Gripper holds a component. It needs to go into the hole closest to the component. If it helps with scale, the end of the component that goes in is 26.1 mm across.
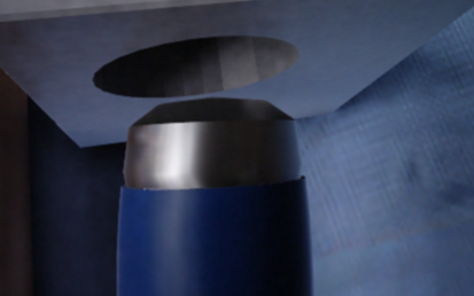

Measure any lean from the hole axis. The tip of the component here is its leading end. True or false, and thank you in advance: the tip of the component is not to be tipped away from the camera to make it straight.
False
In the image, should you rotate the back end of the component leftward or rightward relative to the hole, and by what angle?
Rightward, 6°
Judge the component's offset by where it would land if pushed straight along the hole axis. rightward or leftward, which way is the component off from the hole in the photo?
rightward
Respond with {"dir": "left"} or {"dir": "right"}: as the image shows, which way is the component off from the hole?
{"dir": "right"}
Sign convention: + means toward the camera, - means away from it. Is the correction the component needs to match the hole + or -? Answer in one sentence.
The correction is -.
